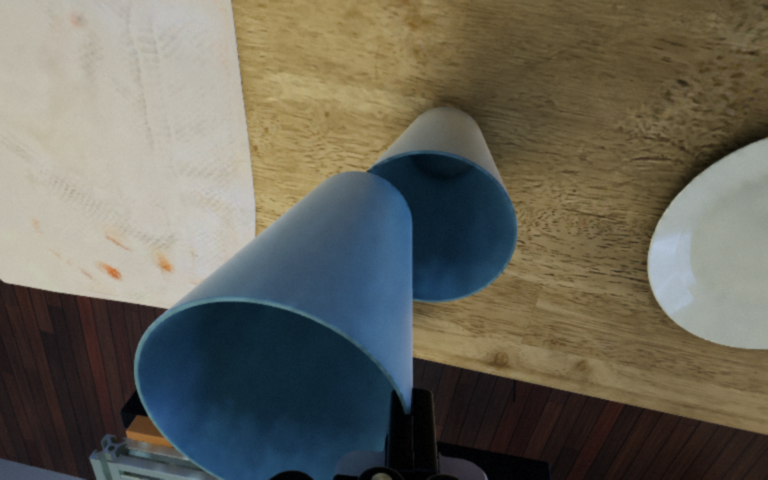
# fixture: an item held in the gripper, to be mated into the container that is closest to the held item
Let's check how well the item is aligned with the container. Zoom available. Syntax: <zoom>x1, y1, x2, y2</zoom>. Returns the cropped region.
<zoom>180, 40, 620, 480</zoom>
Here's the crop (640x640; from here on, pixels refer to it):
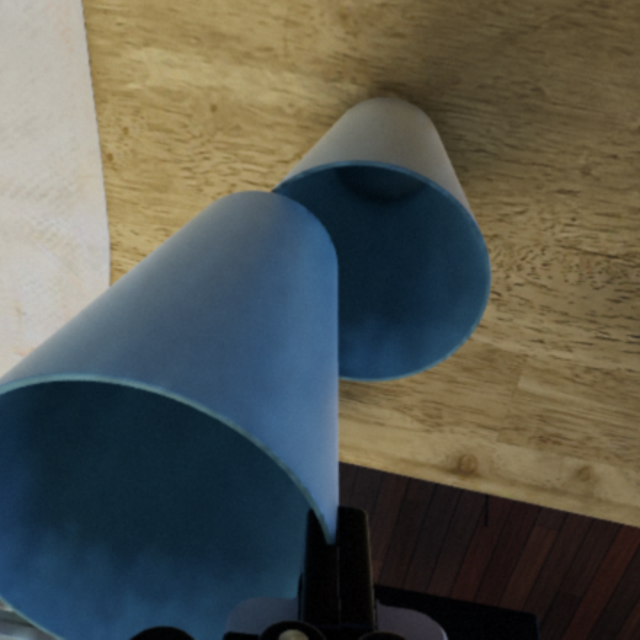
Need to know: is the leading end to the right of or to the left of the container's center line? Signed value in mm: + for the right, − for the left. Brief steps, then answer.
Leading end at (262, 258), container at (360, 280)
Gap along the axis ≈ 1.4 mm
Pushed straight in, it lands at (263, 256)
Its miss has a component of 99.9 px to the left
Scale that way ≈ 2.88 px/mm
Offset = 99.9 / 2.88 = 34.7 mm
Final answer: -34.7
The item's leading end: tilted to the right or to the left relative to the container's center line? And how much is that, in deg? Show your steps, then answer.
Leading end at (262, 258)
50 mm back along its center line: (225, 339)
If it were straight, that would be at (228, 340)
The difference has a component of 3.6 px to the left
At about 3.42 px/mm, that's 3.6 / 3.42 = 1.1 mm
Its tail end leans asin(1.1 / 50) = 1° that way, so its leading end points to the right
Final answer: right, 1°
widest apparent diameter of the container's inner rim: 245 px
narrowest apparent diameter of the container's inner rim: 211 px
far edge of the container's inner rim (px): (328, 373)
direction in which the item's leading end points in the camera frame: [0.18, -0.50, 0.84]
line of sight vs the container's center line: 30°
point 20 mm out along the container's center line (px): (354, 311)
